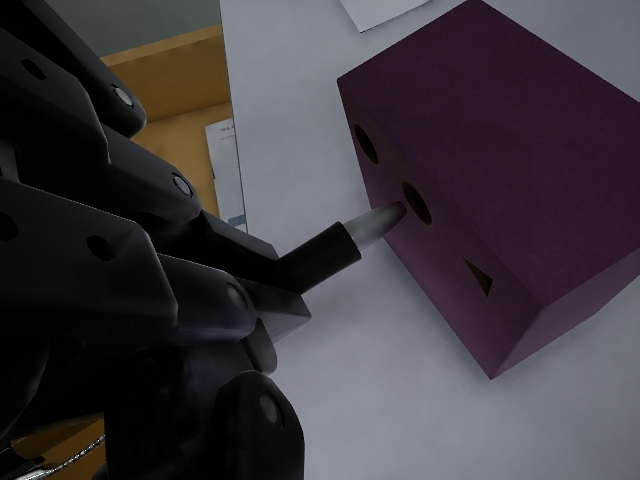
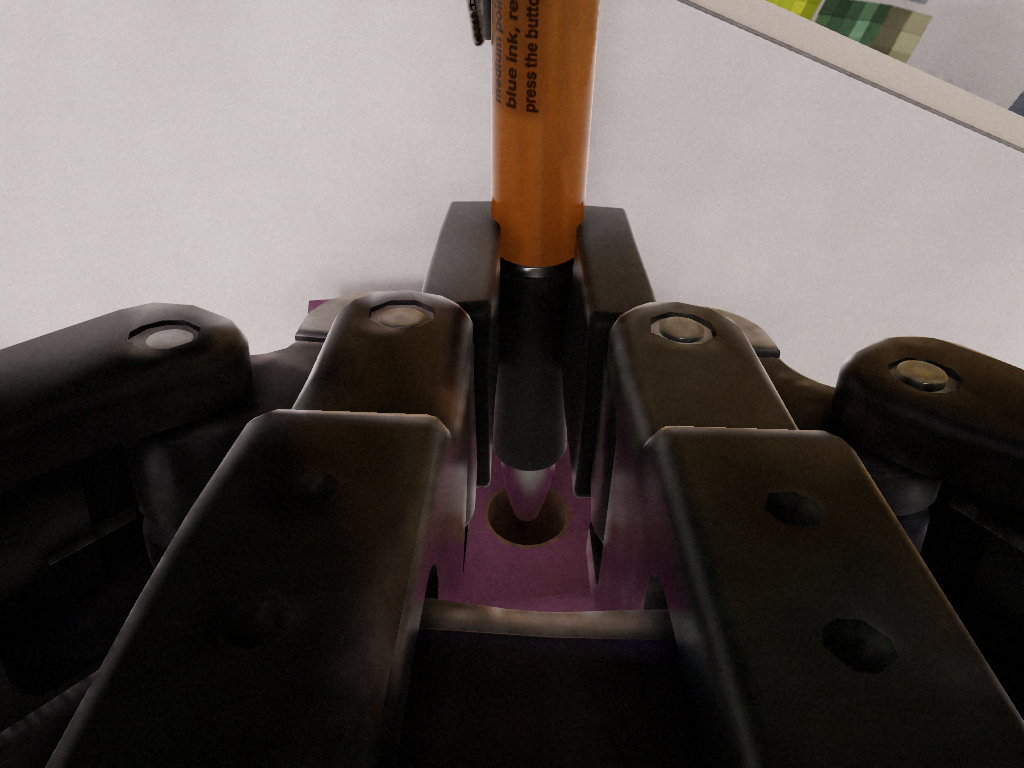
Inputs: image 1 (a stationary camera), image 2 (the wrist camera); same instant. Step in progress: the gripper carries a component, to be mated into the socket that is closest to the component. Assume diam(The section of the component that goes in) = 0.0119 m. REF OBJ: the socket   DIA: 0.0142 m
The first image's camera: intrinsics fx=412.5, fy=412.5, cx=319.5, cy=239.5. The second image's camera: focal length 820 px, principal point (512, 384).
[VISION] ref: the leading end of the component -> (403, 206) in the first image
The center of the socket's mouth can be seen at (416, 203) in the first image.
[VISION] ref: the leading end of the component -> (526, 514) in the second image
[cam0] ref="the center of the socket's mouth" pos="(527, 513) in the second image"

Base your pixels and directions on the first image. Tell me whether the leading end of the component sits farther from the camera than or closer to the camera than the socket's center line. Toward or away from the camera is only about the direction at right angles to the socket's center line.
closer
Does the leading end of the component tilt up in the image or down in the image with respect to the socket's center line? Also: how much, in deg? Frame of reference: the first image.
0 degrees
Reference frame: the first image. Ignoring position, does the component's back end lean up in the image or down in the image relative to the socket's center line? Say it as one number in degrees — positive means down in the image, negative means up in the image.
0
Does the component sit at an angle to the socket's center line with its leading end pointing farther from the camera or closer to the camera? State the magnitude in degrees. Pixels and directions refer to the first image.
0 degrees
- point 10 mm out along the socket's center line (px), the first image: (385, 222)
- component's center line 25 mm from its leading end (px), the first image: (324, 255)
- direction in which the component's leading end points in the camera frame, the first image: [0.85, -0.52, 0.04]
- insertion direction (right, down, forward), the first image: [0.85, -0.53, 0.03]
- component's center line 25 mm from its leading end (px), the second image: (530, 407)
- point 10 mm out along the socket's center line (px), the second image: (528, 475)
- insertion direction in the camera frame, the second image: [-0.01, 0.76, 0.65]
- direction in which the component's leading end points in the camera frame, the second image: [-0.01, 0.76, 0.65]
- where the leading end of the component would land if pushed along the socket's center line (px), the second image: (525, 530)
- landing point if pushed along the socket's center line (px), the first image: (417, 198)
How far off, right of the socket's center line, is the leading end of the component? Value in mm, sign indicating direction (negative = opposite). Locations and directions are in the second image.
-0.1
